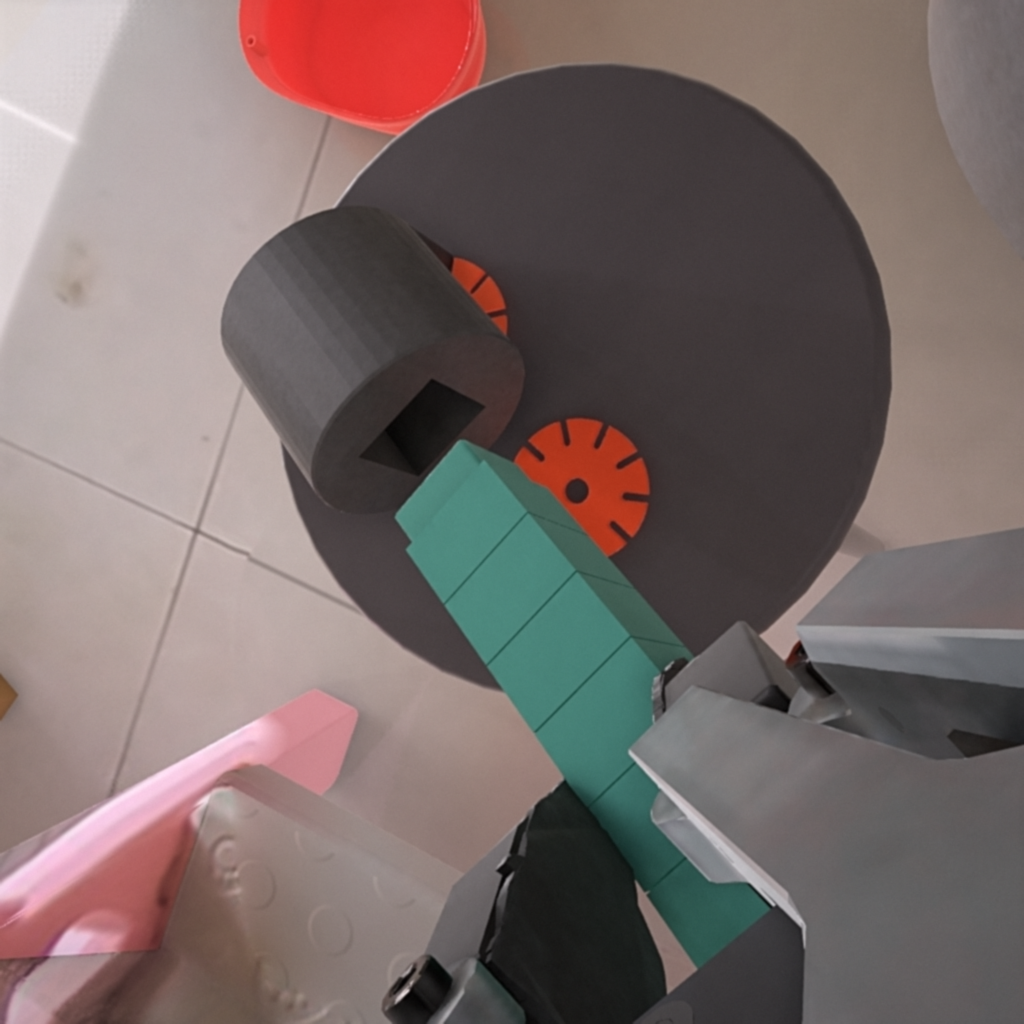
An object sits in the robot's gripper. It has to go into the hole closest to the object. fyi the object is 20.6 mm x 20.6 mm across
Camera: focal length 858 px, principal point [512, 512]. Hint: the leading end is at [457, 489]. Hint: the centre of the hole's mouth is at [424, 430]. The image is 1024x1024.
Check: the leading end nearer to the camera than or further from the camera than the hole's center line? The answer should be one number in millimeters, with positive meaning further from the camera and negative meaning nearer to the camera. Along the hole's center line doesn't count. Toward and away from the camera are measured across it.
-11.5
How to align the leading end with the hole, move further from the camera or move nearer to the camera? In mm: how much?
further, 11.5 mm
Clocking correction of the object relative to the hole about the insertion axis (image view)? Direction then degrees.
CW 2 deg
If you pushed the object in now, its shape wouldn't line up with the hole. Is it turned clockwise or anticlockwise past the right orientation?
It's turned anticlockwise past it.
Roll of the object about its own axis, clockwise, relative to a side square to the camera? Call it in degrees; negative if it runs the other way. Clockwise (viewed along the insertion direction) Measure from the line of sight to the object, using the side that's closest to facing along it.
-19
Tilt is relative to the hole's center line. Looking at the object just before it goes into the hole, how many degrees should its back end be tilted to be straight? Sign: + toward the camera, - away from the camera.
-7°
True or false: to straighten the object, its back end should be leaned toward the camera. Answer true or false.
false
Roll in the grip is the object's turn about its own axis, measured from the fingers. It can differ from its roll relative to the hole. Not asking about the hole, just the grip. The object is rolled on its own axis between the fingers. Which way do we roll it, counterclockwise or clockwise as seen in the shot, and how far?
Clockwise, 7°
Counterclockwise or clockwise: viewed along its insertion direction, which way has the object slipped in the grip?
It has slipped counterclockwise in the grip.
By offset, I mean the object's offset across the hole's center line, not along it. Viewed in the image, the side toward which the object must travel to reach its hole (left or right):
Right
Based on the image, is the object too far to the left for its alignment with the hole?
Yes
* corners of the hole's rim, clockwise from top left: [431, 378], [486, 406], [418, 476], [358, 457]
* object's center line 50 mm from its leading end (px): [627, 706]
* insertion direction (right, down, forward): [-0.56, -0.72, 0.40]
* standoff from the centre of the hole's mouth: 21.0 mm
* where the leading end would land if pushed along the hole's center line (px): [398, 410]
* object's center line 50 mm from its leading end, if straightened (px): [629, 716]
